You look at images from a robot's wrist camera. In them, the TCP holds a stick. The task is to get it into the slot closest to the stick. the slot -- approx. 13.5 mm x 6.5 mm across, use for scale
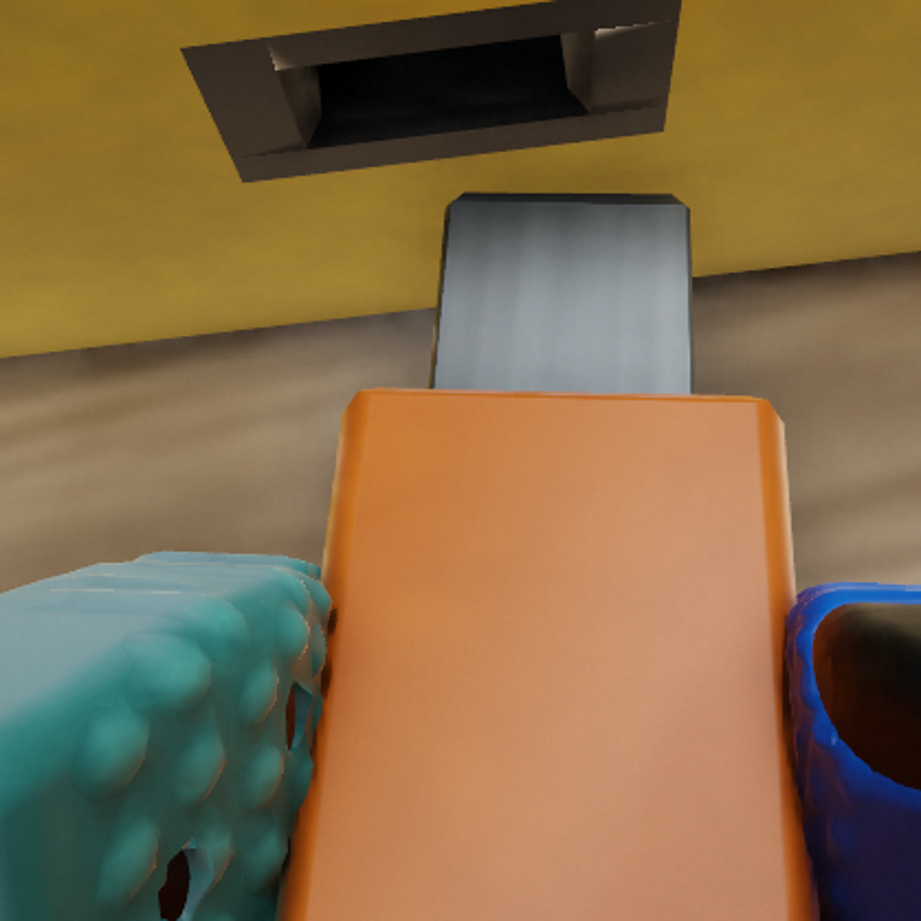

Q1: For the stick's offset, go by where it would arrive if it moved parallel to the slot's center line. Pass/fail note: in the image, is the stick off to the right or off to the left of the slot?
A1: Off to the right
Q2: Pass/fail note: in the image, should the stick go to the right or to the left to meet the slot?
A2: To the left
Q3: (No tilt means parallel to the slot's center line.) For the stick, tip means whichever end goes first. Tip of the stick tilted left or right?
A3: Right
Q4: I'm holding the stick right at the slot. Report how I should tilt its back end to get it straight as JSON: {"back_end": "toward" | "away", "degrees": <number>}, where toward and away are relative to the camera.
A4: {"back_end": "away", "degrees": 19}
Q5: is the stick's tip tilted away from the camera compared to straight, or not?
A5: yes
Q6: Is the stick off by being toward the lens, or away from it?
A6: Away from the lens, 4 mm.
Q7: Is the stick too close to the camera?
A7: No.
